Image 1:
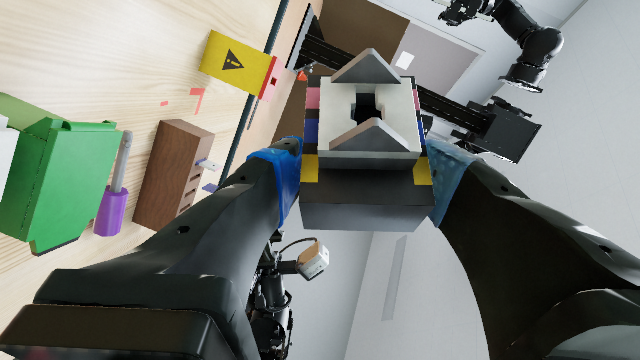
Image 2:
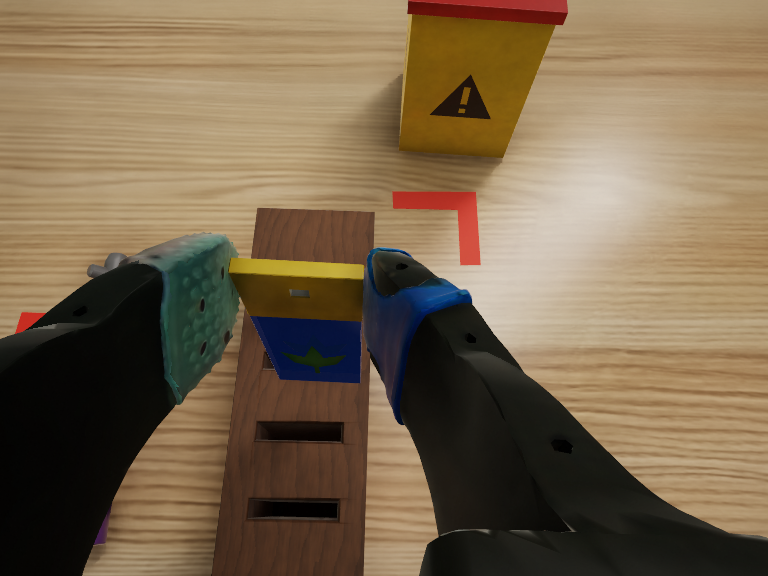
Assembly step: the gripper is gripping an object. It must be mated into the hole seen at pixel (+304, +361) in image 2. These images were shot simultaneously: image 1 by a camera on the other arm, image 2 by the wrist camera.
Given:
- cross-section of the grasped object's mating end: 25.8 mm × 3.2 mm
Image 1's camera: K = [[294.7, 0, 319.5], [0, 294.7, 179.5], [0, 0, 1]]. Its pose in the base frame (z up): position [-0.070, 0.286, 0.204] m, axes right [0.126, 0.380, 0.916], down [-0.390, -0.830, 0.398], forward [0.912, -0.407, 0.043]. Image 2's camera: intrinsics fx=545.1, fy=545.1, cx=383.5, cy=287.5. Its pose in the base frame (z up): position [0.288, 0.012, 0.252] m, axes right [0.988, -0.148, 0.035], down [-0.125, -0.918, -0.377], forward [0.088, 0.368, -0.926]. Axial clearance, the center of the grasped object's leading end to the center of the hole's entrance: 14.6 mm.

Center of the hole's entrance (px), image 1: (195, 177)
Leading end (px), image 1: (205, 185)
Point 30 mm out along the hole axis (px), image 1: (215, 186)
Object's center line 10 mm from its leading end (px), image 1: (212, 188)
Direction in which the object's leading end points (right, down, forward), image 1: [-0.94, -0.35, -0.04]
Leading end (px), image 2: (320, 376)
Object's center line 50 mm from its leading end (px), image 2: (307, 318)
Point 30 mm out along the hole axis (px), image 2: (294, 336)
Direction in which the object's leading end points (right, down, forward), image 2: [-0.04, 0.42, 0.90]
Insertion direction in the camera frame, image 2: [-0.04, 0.38, 0.93]
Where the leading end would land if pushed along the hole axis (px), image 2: (323, 386)
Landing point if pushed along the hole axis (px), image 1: (195, 181)

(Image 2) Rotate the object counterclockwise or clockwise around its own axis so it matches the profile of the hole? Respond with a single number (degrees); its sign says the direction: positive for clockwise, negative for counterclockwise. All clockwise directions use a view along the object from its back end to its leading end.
-1

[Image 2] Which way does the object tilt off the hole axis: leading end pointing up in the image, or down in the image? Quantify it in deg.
Down, 3°

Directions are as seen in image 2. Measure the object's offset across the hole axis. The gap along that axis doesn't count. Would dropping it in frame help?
No

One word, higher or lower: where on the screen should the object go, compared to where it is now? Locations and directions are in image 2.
higher

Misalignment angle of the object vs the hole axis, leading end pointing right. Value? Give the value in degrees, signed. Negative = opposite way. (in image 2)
-1
